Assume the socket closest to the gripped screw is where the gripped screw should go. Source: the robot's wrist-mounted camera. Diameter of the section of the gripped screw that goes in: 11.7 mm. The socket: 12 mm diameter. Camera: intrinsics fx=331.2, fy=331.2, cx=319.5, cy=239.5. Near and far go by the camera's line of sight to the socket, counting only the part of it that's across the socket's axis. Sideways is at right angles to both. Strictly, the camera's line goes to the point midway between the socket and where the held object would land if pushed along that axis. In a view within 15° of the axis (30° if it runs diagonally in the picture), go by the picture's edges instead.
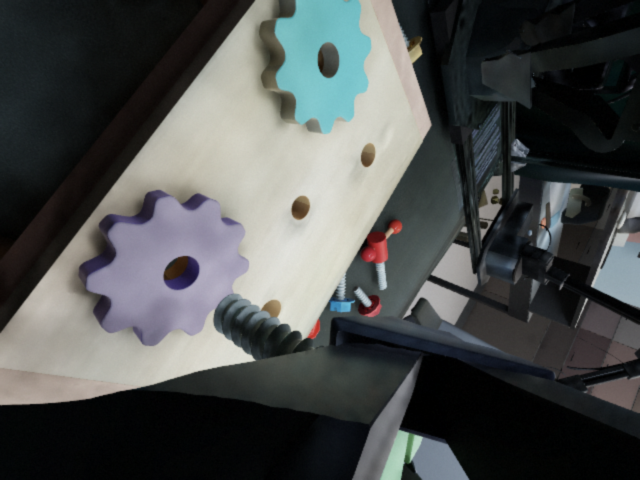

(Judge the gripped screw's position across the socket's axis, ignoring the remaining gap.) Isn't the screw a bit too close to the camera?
No
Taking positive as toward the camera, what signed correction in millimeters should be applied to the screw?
+3.1 mm
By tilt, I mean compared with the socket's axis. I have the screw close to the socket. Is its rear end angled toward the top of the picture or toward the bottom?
Top
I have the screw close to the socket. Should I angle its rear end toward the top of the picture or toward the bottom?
Bottom
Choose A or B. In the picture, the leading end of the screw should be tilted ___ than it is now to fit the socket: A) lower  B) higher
B
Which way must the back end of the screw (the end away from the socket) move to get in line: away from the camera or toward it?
Toward it
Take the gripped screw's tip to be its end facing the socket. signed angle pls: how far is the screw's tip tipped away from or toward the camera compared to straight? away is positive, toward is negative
-3.1°
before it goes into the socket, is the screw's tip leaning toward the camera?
yes
